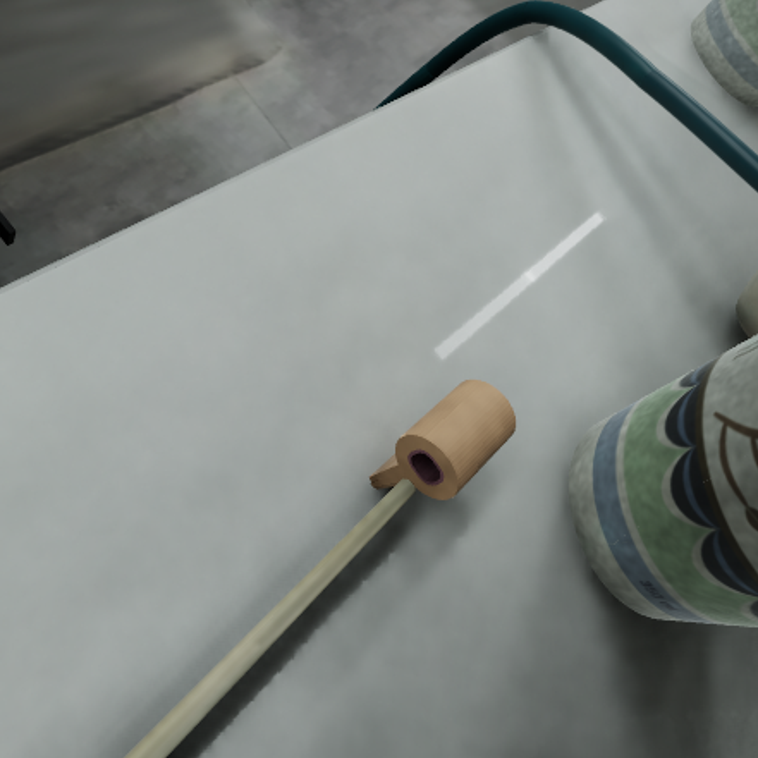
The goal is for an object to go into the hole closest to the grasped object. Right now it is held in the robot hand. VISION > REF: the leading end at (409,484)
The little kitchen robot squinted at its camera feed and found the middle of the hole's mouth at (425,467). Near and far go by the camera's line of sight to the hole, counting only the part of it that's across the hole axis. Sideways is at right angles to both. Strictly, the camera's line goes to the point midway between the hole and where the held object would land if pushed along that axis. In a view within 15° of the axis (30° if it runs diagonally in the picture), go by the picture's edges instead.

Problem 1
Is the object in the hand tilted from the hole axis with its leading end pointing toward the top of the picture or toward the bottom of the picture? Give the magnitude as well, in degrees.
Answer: up, 1°
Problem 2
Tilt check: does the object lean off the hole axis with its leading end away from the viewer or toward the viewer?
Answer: toward
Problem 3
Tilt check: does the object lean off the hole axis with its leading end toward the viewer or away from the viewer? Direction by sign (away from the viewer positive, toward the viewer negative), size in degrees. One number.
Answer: -4
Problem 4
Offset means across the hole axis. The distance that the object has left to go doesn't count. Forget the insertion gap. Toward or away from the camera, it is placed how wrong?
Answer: Too far away from the camera
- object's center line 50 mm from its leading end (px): (244,654)
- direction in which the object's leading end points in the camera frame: [0.65, -0.51, 0.57]
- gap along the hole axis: 1.3 mm
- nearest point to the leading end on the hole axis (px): (422,471)
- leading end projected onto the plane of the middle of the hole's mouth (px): (413,480)
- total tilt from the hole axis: 4°
